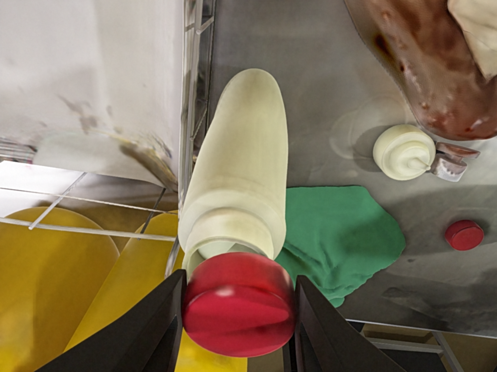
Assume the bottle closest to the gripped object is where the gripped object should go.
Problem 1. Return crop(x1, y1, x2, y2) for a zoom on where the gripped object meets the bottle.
crop(140, 170, 340, 370)
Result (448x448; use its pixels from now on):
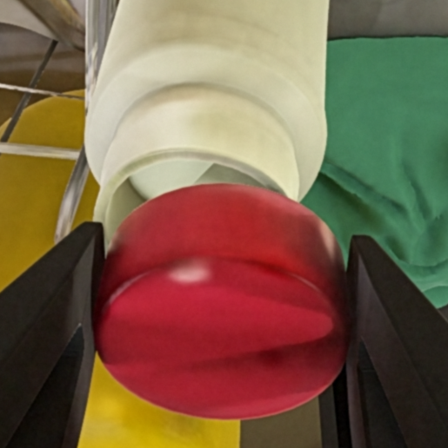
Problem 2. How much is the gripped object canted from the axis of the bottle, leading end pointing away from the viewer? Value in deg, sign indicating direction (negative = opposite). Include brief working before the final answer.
If it were straight, the gripped object would be seen about 48° from end-on
It's seen about 49° from end-on
Its back end leans 49 - 48 = 1° away from the viewer, so its leading end points toward the viewer
Answer: -1
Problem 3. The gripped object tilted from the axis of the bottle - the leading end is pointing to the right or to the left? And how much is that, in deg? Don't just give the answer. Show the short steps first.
Leading end at (225, 272)
10 mm back along its center line: (222, 325)
If it were straight, that would be at (222, 324)
The difference has a component of 0.1 px to the left
At about 6.72 px/mm, that's 0.1 / 6.72 = 0.0 mm
Its back end leans asin(0.0 / 10) = 0° that way
Answer: 0 degrees
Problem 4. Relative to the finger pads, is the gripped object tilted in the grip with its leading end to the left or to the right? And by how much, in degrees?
0 degrees
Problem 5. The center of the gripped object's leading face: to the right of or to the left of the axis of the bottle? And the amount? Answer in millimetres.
5.6 mm right
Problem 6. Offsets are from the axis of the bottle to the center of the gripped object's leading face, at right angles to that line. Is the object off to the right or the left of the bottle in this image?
The right
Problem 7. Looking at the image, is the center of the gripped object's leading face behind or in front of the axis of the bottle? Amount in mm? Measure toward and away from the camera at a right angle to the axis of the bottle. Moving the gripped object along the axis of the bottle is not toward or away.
6.0 mm behind
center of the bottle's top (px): (194, 231)
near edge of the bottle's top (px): (200, 149)
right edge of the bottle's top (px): (297, 239)
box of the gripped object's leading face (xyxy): [106, 182, 344, 348]
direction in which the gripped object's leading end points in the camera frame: [0.03, -0.50, 0.87]
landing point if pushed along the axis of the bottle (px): (226, 261)
